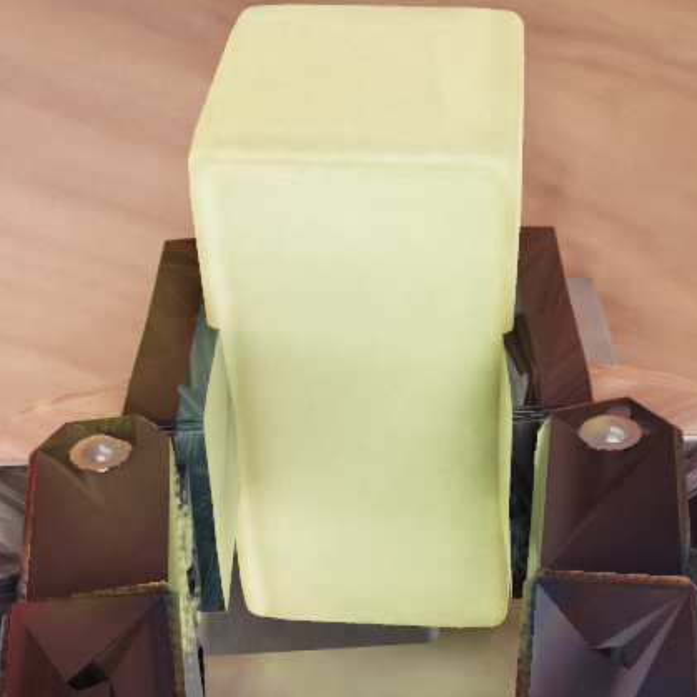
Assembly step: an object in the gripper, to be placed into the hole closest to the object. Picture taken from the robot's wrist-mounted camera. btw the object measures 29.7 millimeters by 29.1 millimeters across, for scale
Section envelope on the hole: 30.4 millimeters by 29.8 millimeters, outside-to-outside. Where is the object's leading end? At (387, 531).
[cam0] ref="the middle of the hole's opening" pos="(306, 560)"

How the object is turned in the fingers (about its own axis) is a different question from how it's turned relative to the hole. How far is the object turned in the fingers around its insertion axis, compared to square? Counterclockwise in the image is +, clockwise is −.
-6.4°

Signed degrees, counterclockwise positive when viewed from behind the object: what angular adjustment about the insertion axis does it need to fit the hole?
+7.8

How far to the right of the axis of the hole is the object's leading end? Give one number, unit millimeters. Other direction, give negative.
9.7

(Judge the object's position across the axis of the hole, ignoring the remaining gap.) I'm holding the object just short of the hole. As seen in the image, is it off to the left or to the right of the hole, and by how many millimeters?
To the right, 9.7 mm

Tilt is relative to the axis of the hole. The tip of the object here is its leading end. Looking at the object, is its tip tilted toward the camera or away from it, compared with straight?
away

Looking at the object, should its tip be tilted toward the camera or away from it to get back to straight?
toward
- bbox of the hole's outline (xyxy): [168, 474, 440, 658]
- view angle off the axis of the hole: 49.9 degrees
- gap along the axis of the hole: 3.7 mm
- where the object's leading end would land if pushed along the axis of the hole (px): (388, 556)
